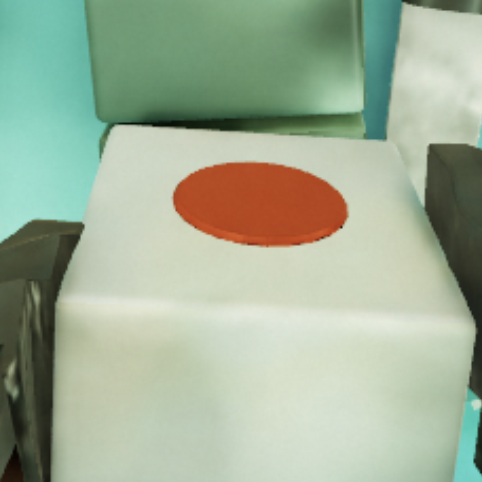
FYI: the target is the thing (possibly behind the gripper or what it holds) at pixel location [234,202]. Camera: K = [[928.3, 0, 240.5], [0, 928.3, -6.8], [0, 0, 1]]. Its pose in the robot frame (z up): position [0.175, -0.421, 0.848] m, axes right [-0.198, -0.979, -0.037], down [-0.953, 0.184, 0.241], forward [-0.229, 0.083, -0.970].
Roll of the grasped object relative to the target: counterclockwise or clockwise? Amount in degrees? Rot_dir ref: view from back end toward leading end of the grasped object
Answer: 7 deg clockwise
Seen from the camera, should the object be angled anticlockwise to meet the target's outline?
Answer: Yes
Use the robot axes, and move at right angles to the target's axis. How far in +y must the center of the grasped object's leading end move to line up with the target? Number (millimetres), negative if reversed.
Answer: 3
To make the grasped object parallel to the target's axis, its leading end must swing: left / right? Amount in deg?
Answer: 3 deg right
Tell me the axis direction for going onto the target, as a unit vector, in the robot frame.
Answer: [0.00, 0.00, -1.00]
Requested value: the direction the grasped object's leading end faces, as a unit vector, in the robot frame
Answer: [0.01, 0.05, -1.00]
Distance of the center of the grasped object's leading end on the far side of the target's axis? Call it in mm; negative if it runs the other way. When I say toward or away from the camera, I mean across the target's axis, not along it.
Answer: -3
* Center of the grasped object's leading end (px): x=248, y=205
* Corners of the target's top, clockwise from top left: x=94, y=138, x=368, y=127, x=371, y=264, x=108, y=273
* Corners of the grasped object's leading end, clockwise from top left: x=110, y=121, x=396, y=138, x=378, y=285, x=104, y=270
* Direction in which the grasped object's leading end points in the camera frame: [-0.02, -0.24, 0.97]
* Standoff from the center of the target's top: 7 mm
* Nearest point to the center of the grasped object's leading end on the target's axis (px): x=232, y=227
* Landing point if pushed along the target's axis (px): x=249, y=182
